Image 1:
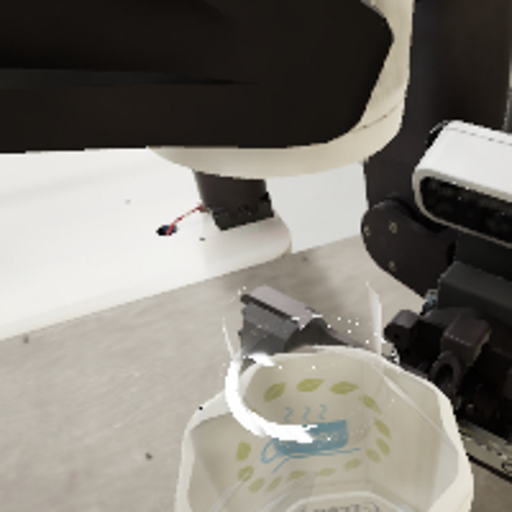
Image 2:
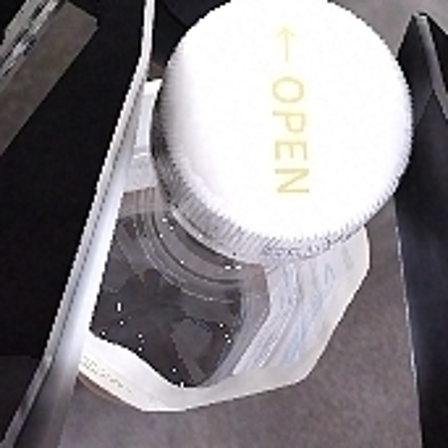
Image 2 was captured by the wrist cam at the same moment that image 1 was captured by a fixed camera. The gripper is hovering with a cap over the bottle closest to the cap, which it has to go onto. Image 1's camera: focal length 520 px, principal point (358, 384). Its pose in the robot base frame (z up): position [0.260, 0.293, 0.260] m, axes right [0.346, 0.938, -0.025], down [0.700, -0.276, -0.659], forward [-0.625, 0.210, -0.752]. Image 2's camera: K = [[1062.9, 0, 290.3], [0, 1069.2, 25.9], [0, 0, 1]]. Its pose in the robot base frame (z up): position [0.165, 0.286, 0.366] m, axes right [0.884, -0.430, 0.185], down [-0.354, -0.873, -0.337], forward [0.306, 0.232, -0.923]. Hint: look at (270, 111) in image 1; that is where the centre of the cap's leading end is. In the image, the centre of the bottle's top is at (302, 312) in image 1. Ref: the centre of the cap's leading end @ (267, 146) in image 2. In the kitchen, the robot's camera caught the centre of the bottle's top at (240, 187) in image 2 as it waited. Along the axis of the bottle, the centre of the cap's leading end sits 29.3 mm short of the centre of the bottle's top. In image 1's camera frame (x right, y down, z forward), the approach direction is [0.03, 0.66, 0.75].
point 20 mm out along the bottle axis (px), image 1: (285, 191)
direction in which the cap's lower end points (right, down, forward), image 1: [-0.03, 0.64, 0.77]
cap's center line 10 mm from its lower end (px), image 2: (283, 121)
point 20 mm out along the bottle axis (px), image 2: (261, 157)
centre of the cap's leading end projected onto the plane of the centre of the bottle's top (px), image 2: (235, 191)
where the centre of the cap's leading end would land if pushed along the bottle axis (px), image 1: (299, 309)
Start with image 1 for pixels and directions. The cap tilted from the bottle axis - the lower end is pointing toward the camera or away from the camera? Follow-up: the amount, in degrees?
2° away
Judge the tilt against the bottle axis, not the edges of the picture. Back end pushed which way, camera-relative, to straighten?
Away from the camera.
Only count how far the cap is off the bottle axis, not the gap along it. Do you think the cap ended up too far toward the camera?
No
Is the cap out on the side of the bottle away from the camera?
Yes
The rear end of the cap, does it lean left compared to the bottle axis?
no
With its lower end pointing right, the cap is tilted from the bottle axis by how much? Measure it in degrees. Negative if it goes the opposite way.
-3
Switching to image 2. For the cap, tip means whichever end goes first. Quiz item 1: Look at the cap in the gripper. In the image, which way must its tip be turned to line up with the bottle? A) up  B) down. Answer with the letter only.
A
